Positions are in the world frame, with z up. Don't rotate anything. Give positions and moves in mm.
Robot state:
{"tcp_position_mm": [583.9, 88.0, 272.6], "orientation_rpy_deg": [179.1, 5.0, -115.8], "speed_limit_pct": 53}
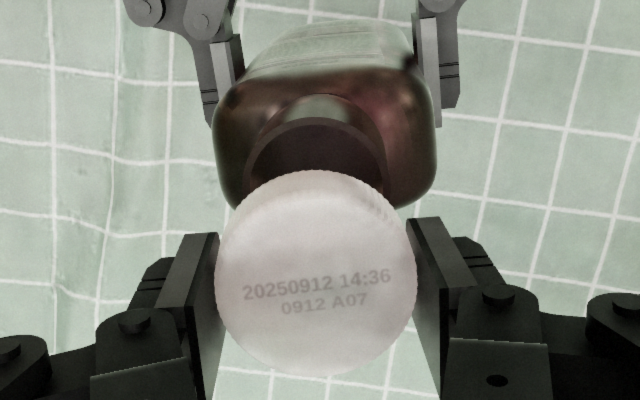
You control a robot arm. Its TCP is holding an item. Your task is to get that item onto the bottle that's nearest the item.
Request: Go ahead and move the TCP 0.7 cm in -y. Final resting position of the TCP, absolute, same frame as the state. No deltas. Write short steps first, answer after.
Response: Now at [583.9, 88.0, 272.6]
Move by [0.0, -7.0, 0.0]
x: 583.9 + 0.0 = 583.9
y: 88.0 - 7.0 = 81.0
z: 272.6 + 0.0 = 272.6
Answer: [583.9, 81.0, 272.6]
